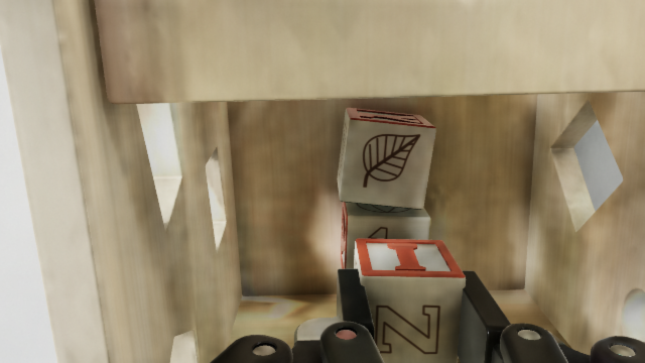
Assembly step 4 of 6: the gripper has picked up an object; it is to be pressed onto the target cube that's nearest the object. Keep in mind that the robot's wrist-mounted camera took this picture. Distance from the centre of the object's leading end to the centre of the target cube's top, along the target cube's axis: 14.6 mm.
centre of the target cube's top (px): (387, 255)
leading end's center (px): (396, 281)
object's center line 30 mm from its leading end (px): (411, 325)
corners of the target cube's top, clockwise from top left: (346, 215), (432, 217), (426, 294), (343, 293)
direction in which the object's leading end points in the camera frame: [-0.01, -0.25, 0.97]
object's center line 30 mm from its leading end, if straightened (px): (410, 326)
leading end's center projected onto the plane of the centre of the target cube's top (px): (391, 264)
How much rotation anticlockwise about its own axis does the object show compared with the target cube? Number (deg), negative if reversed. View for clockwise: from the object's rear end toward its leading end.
0
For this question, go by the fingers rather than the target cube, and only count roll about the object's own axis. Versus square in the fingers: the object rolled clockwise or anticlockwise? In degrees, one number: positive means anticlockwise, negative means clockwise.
-1
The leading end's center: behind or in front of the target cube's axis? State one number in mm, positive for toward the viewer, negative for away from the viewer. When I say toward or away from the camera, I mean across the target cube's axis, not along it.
-3.5
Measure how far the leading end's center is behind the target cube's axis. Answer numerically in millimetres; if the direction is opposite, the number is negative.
3.5
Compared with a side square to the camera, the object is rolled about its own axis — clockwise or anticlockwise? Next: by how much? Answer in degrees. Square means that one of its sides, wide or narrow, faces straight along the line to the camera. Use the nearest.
clockwise, 20 degrees
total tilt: 0 degrees
